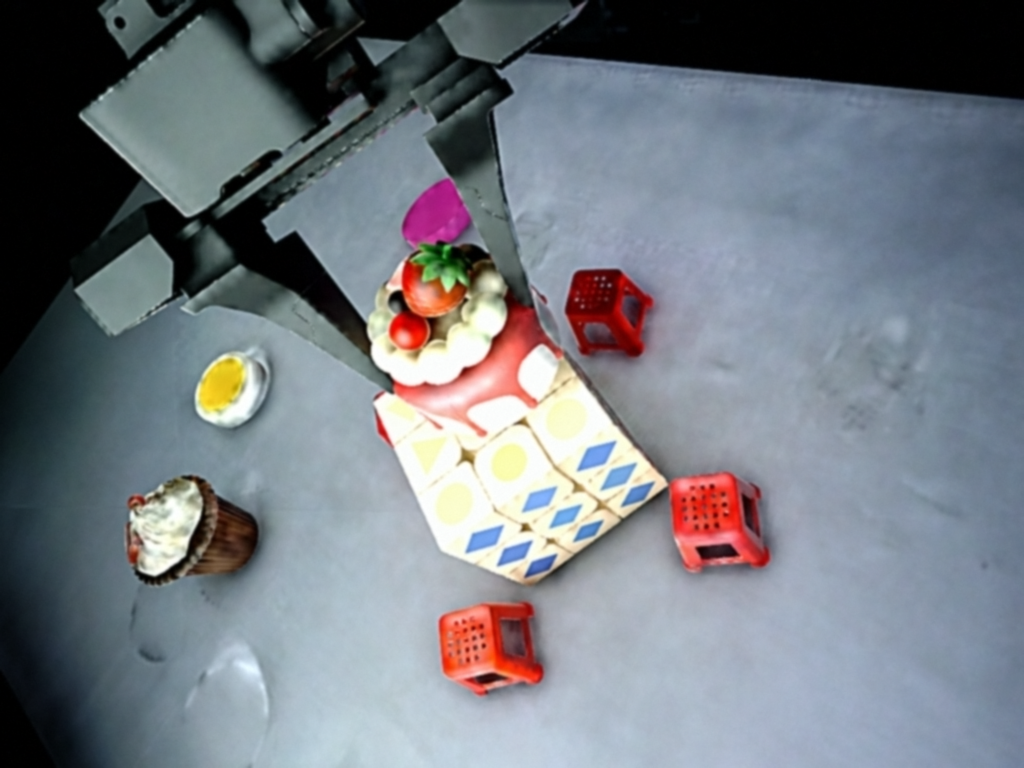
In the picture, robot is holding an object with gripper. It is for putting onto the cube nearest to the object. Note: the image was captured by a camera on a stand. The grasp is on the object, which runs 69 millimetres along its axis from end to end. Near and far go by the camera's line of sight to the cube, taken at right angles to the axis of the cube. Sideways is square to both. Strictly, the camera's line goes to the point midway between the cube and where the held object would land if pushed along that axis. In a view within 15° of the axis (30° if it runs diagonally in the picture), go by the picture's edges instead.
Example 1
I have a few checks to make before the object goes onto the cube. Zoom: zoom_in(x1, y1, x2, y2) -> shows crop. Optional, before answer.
zoom_in(210, 110, 840, 740)
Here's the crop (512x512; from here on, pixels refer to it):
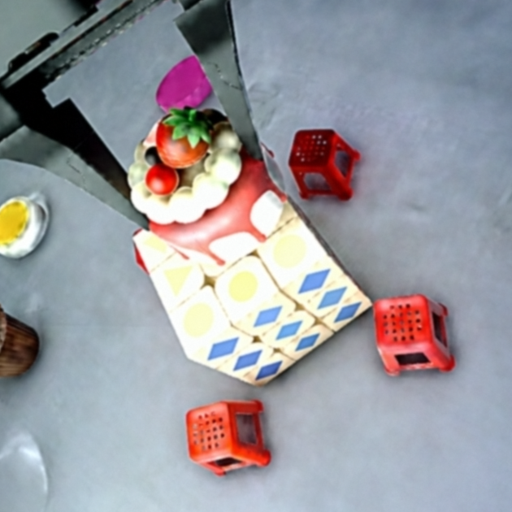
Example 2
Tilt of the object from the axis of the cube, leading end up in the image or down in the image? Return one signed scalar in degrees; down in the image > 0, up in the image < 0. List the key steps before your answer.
Leading end at (225, 202)
50 mm back along its center line: (171, 153)
If it were straight, that would be at (172, 153)
The difference has a component of 0.2 px down in the image
At about 2.28 px/mm, that's 0.2 / 2.28 = 0.1 mm
Its tail end leans asin(0.1 / 50) = 0° that way
=> 0
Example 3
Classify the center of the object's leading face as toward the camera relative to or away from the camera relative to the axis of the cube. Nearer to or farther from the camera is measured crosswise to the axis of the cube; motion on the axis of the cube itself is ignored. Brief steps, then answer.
Leading end at (225, 202), cube at (219, 245)
Gap along the axis ≈ 23.3 mm
Pushed straight on, it lands at (245, 220)
Its miss has a component of 4.1 px toward the camera
Scale that way ≈ 1.48 px/mm
Offset = 4.1 / 1.48 = 2.8 mm
=> toward
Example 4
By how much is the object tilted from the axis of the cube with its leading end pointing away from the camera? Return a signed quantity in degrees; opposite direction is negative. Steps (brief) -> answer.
Leading end at (225, 202)
50 mm back along its center line: (171, 153)
If it were straight, that would be at (172, 153)
The difference has a component of 0.2 px away from the camera
At about 1.6 px/mm, that's 0.2 / 1.6 = 0.1 mm
Its tail end leans asin(0.1 / 50) = 0° that way
=> 0
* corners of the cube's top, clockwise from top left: (130, 237), (247, 144), (327, 254), (187, 359)
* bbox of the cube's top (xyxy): [130, 144, 327, 359]
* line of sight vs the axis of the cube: 37°
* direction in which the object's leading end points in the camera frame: [0.44, 0.40, 0.80]
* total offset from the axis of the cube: 19.3 mm
